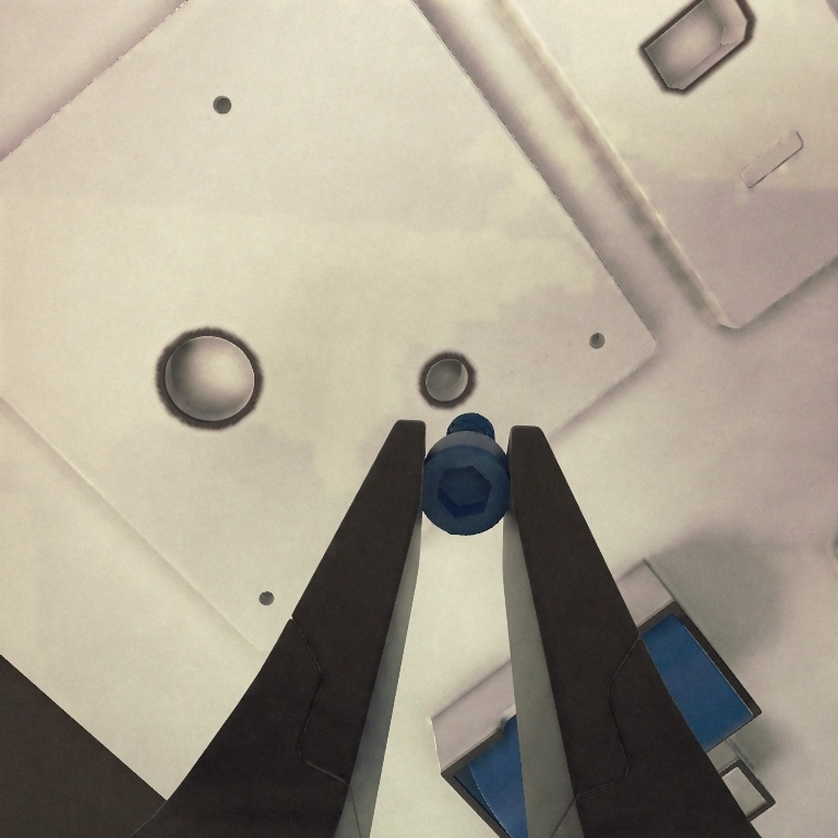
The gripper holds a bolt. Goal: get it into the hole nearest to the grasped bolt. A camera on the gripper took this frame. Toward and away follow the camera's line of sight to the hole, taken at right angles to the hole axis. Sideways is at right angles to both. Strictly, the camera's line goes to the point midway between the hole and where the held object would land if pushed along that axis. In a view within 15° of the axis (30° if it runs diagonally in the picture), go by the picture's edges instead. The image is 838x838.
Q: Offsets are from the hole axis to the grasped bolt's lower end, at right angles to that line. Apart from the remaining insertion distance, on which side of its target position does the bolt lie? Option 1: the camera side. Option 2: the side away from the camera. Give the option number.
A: 1

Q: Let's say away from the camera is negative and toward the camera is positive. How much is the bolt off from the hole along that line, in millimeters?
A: +2.6 mm

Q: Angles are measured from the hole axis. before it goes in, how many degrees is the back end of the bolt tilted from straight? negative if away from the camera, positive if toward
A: +7°

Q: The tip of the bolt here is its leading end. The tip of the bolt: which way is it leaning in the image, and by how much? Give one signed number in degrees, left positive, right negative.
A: -8°

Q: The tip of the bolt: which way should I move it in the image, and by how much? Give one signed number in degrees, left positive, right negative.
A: 8°

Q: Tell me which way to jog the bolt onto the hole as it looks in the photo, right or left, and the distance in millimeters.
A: Right, 1.1 millimeters
